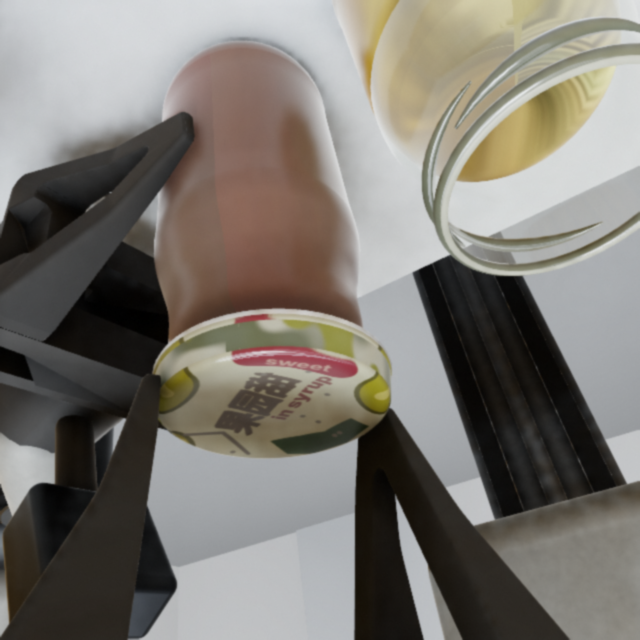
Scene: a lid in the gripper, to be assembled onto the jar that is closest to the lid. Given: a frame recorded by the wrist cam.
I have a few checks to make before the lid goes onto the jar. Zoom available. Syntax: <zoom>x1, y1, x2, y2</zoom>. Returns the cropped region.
<zoom>90, 190, 410, 510</zoom>
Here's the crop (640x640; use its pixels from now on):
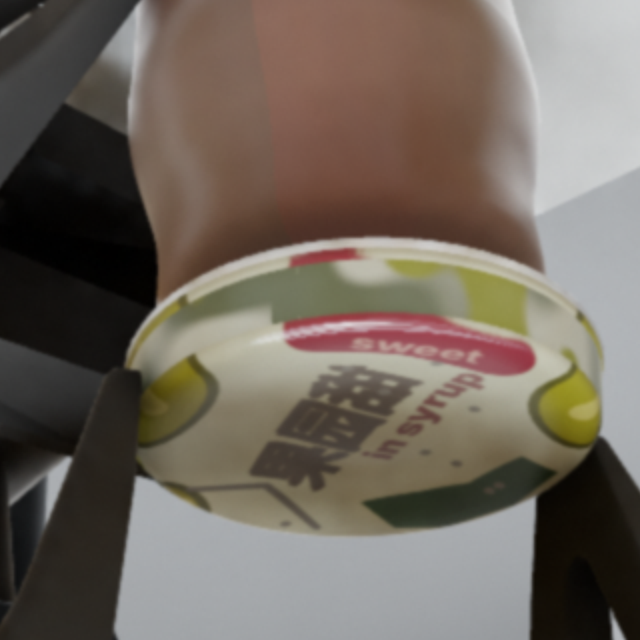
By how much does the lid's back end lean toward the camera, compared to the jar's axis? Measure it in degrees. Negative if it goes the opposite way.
-1
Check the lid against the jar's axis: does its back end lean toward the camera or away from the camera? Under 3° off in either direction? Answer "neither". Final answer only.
neither
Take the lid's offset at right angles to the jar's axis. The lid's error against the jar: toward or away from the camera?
Toward
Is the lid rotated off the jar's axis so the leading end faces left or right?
right
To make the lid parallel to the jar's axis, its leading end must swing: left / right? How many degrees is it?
left, 4°
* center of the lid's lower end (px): (369, 378)
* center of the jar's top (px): (359, 335)
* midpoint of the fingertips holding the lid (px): (362, 424)
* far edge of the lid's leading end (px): (379, 479)
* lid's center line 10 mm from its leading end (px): (371, 450)
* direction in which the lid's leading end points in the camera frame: [-0.07, -0.80, 0.60]
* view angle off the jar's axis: 56°
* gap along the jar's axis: 10.3 mm
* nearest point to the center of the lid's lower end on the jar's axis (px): (366, 401)
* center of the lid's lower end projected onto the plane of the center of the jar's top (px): (362, 311)
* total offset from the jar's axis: 5.7 mm
